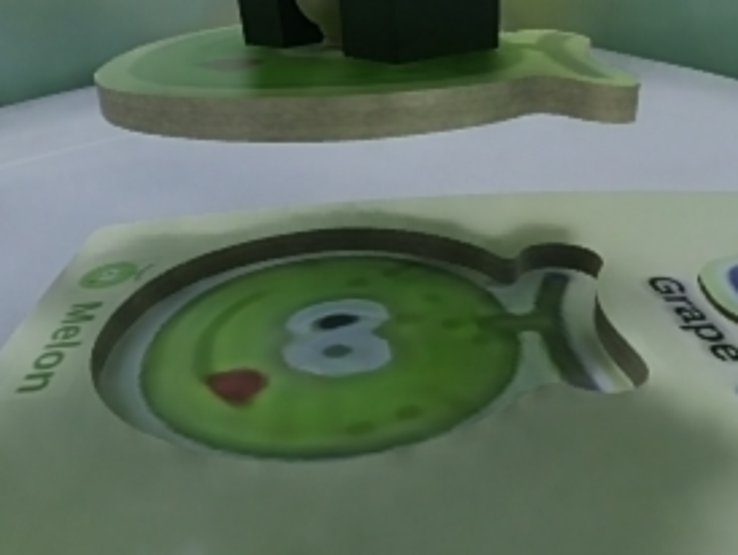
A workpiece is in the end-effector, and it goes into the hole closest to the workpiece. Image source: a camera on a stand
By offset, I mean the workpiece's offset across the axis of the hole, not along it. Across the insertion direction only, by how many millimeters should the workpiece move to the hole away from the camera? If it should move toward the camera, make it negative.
-12.3 mm
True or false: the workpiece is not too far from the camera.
False
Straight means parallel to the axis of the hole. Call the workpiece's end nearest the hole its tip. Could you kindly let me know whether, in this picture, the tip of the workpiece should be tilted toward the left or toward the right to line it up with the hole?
The tip should be tilted toward the right.
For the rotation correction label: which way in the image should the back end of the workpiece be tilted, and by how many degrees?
Left, 3.0°
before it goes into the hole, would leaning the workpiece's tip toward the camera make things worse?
no
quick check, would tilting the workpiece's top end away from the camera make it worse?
no
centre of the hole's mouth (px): [378, 303]
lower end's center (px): [378, 74]
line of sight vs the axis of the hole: 64.9 deg
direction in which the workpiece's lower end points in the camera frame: [0.07, 0.80, 0.59]
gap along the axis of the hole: 24.0 mm
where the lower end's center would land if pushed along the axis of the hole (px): [390, 262]
